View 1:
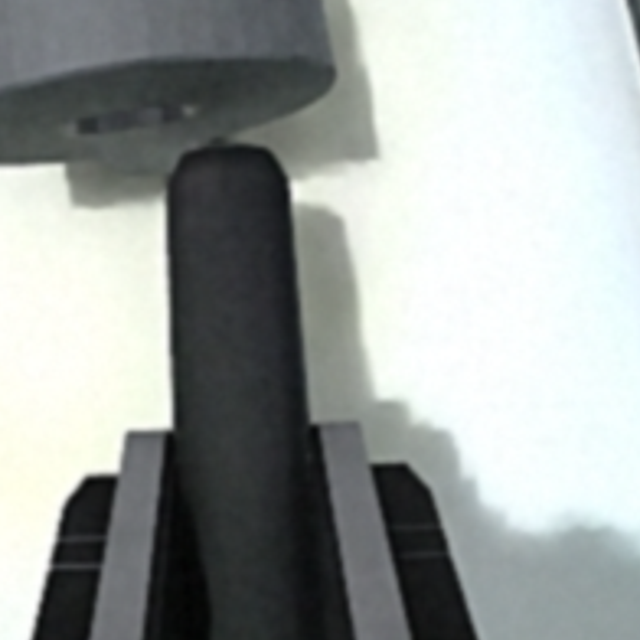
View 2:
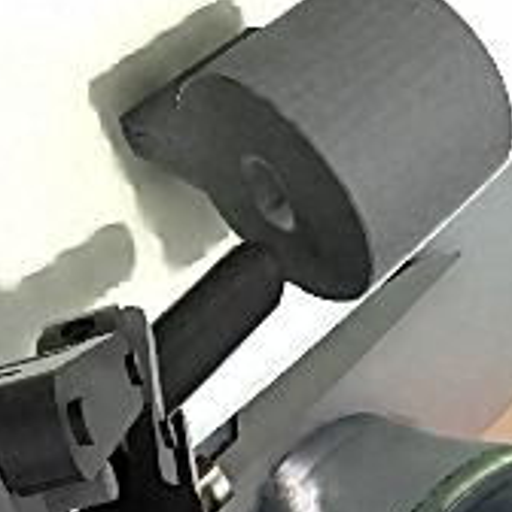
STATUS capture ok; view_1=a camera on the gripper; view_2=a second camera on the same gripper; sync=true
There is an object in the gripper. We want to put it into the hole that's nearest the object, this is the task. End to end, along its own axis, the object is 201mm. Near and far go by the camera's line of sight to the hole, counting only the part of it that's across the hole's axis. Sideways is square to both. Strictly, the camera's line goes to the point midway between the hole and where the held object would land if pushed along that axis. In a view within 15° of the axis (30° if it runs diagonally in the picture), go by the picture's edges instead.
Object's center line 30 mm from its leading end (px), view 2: [187, 344]
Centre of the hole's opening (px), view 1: [127, 120]
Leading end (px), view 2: [270, 261]
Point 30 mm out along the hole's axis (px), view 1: [160, 329]
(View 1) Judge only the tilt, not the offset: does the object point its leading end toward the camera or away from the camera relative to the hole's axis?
Away
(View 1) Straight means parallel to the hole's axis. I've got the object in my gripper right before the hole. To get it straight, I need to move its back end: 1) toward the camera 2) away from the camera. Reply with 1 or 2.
2
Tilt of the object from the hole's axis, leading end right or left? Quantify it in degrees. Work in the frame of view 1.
Right, 6.4°
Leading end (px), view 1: [224, 152]
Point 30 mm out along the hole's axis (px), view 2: [164, 275]
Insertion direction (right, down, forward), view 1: [-0.16, -0.97, 0.16]
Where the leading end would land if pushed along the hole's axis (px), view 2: [294, 242]
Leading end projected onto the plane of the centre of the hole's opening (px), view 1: [216, 101]
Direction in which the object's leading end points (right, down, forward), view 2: [0.60, -0.43, 0.67]
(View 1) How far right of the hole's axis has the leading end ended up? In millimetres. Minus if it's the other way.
13
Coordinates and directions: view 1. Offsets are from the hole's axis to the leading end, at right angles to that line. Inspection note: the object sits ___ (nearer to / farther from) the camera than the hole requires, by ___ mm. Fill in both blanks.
Nearer to, 3 mm
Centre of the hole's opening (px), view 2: [268, 193]
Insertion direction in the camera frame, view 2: [0.74, -0.50, 0.44]
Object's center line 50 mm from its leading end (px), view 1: [248, 536]
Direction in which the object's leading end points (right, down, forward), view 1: [-0.04, -0.91, 0.40]
